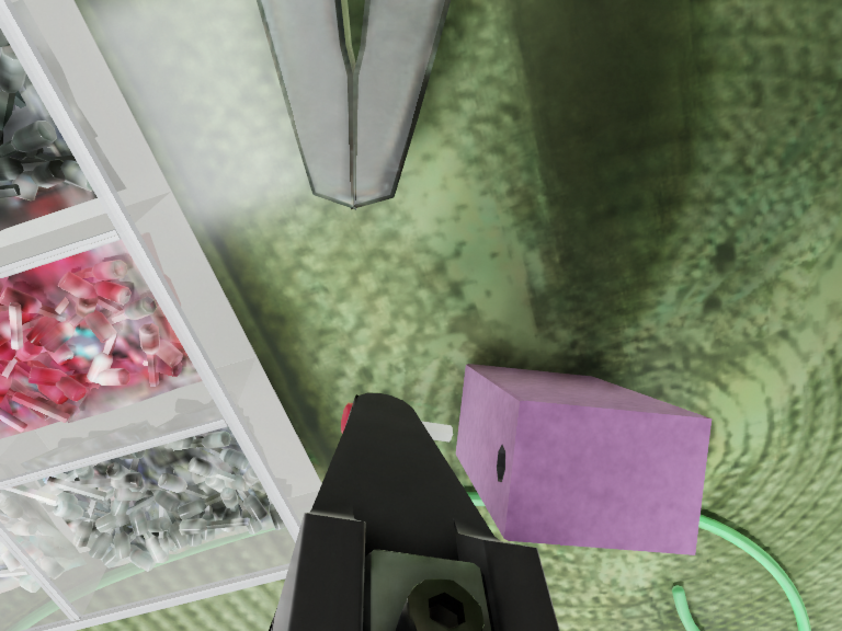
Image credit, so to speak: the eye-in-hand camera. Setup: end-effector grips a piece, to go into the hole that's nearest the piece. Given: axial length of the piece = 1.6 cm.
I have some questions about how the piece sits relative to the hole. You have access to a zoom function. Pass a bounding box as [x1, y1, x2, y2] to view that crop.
[310, 310, 560, 560]
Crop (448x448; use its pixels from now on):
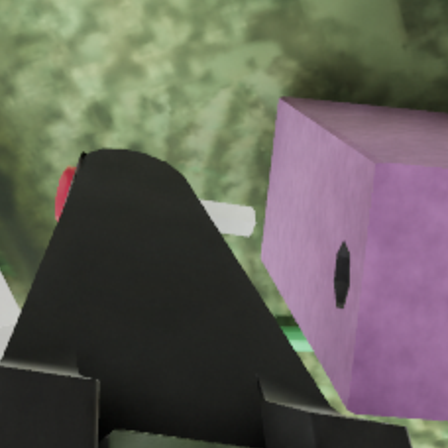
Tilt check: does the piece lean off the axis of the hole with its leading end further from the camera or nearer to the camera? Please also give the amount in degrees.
12° further
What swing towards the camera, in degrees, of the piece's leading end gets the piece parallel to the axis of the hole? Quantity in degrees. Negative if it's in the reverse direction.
12
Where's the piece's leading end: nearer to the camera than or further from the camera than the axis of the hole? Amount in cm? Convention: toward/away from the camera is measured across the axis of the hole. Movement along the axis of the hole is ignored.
0.23 cm nearer
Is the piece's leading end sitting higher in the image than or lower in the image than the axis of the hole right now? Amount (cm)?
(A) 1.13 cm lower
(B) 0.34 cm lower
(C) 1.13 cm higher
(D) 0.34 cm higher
D
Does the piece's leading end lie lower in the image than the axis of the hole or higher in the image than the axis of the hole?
higher
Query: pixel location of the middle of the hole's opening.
x=341, y=275
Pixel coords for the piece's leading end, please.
x=251, y=223
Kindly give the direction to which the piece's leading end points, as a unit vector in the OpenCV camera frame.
[0.94, 0.19, 0.28]
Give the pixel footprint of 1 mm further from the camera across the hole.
2.9
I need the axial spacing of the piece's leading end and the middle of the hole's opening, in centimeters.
0.81
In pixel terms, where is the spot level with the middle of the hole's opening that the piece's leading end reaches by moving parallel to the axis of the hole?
x=351, y=232
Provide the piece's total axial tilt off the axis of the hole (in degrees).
12
